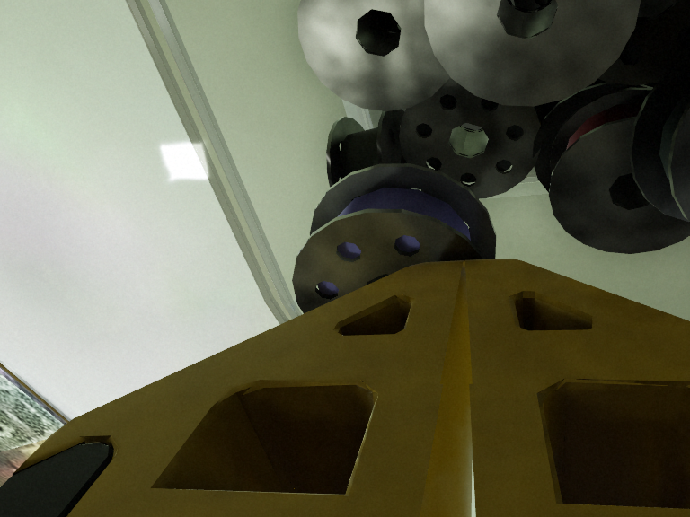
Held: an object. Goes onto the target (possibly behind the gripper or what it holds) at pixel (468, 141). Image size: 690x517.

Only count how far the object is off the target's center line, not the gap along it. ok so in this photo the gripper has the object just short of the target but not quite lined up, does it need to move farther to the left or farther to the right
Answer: farther to the right
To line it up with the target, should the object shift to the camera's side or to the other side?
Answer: the other side
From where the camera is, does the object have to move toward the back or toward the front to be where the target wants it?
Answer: back
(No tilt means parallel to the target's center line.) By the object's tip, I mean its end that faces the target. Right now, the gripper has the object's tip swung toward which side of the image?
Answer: Left
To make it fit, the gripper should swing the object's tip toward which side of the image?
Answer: Right
